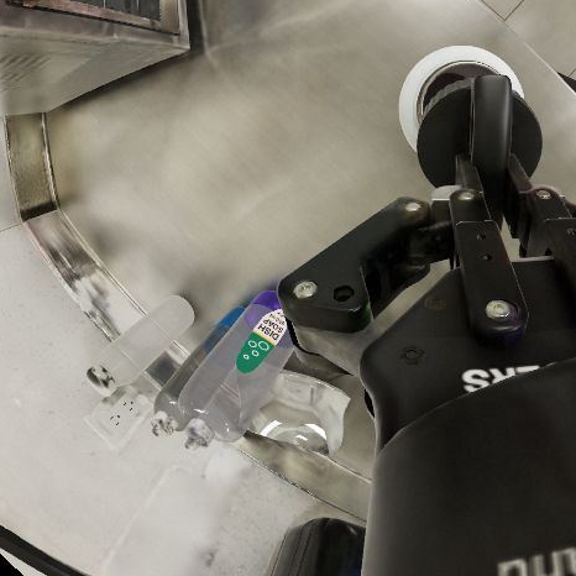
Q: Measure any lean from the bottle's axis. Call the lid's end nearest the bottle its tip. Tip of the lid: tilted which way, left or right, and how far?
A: 2° to the right
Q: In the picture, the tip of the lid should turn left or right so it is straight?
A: left
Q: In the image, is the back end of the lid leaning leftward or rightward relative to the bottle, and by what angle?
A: Leftward, 2°
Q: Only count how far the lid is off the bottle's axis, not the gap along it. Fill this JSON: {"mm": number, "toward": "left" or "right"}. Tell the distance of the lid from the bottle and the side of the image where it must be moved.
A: {"mm": 4.4, "toward": "left"}
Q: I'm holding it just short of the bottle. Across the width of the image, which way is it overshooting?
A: To the right.
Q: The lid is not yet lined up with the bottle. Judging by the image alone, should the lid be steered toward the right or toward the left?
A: Toward the left
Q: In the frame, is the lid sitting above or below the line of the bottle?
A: Below
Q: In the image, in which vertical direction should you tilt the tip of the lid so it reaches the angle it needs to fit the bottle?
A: Down
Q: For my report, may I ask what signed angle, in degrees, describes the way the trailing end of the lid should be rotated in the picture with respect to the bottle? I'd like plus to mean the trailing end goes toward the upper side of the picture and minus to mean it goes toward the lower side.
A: +15°
